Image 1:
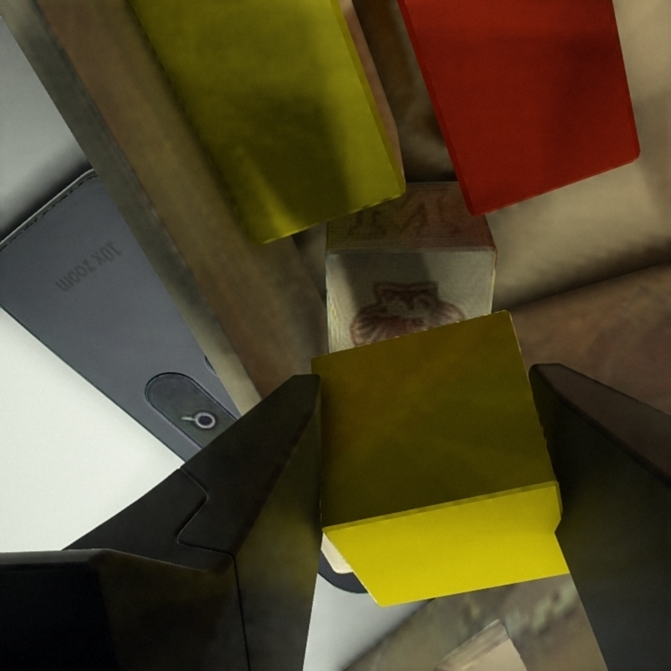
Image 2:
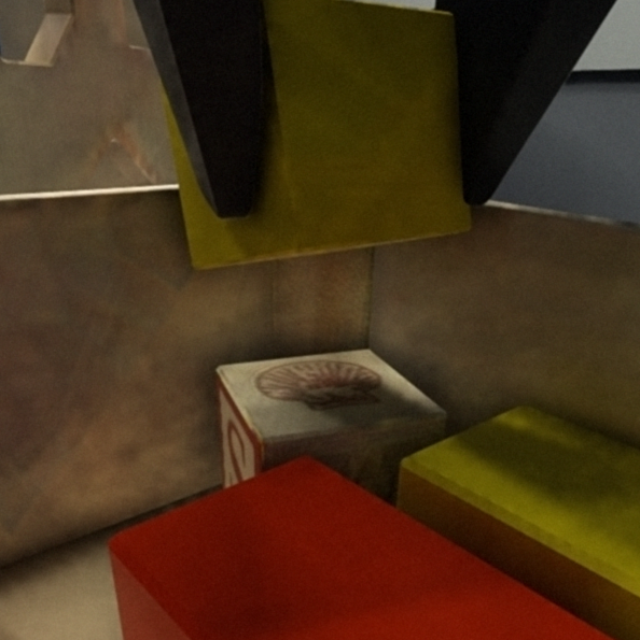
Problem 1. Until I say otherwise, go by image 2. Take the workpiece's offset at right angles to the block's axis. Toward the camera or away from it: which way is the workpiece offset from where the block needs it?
Toward
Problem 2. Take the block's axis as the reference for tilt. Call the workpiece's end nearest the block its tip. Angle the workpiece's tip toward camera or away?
away
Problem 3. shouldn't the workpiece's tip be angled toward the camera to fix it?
no
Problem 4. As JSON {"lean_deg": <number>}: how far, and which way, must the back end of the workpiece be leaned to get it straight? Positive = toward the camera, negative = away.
{"lean_deg": 13}
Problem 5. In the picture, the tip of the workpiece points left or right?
right
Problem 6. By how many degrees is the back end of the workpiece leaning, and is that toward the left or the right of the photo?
9°, toward the left.
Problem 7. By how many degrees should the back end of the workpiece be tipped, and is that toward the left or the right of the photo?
9°, toward the right.
